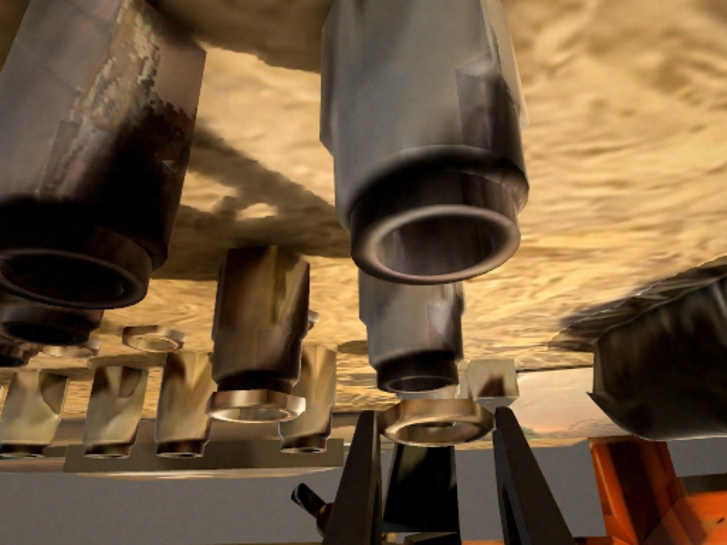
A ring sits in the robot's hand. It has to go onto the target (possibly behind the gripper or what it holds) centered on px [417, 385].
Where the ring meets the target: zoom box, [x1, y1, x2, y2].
[310, 300, 520, 510]
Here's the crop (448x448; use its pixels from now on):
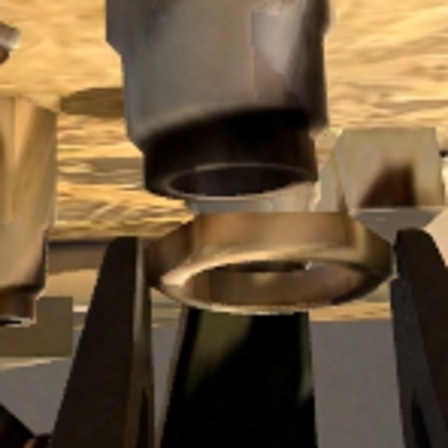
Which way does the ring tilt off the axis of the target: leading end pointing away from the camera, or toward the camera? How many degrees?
7° away
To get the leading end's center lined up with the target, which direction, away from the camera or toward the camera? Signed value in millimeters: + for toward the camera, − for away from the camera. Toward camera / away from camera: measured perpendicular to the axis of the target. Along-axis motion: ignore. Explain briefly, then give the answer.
Leading end at (266, 249), target at (230, 183)
Gap along the axis ≈ 8.8 mm
Pushed straight on, it lands at (260, 172)
Its miss has a component of 9.1 px toward the camera
Scale that way ≈ 1.95 px/mm
Offset = 9.1 / 1.95 = 4.7 mm
Final answer: -4.7
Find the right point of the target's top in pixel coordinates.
(319, 179)
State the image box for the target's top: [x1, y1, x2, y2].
[143, 161, 318, 202]
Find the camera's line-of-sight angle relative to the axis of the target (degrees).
77
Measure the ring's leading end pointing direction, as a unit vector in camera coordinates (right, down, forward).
[0.01, -0.84, 0.55]
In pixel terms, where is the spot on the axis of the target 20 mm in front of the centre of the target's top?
(242, 359)
